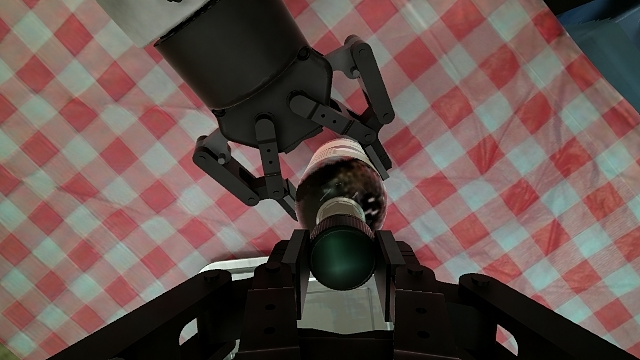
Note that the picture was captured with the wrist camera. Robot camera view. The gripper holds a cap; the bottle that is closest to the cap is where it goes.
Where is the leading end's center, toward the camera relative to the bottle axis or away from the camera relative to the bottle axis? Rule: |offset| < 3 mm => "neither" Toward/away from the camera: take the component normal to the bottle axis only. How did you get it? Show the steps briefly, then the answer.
Leading end at (342, 244), bottle at (340, 230)
Gap along the axis ≈ 29.2 mm
Pushed straight on, it lands at (341, 222)
Its miss has a component of 7.5 px toward the camera
Scale that way ≈ 1.75 px/mm
Offset = 7.5 / 1.75 = 4.3 mm
Final answer: toward

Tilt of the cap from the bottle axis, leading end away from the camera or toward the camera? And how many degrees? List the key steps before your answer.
If it were straight, the cap would be seen about 23° from end-on
It's seen about 22° from end-on
Its tail end leans 23 - 22 = 1° toward the camera, so its leading end points away from the camera
Final answer: away, 1 degree
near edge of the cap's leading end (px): (341, 213)
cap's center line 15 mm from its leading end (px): (342, 257)
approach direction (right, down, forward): [0.06, -0.22, 0.97]
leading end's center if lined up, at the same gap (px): (340, 252)
